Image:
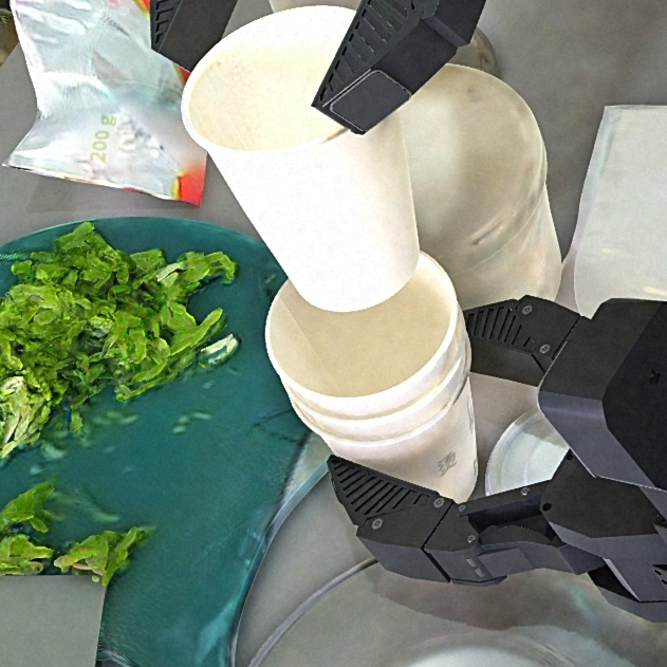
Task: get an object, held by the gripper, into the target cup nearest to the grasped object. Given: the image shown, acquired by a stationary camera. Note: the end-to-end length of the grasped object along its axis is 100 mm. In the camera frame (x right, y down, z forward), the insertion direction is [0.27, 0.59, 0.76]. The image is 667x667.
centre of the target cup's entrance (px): (359, 317)
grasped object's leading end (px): (356, 262)
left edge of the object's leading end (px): (295, 286)
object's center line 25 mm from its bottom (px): (340, 219)
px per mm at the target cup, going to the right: 2.5
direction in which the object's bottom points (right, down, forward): [0.28, 0.67, 0.69]
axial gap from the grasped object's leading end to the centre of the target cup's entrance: 18.8 mm
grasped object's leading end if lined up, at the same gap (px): (348, 291)
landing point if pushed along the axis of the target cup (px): (367, 288)
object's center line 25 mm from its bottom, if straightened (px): (340, 224)

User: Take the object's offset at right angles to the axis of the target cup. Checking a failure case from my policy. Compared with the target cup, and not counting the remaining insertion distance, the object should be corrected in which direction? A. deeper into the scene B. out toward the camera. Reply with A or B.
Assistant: B

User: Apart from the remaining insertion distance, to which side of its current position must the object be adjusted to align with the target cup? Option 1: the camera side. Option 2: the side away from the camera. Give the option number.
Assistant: 1

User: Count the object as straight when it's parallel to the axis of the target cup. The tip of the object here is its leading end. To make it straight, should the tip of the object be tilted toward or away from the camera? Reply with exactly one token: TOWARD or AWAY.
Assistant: AWAY

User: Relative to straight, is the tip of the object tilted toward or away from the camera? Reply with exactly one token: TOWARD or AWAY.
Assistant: TOWARD

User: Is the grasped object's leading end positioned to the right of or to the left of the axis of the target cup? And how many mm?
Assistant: 7.5 mm right

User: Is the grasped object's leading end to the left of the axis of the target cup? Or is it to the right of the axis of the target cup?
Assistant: right
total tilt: 6 degrees
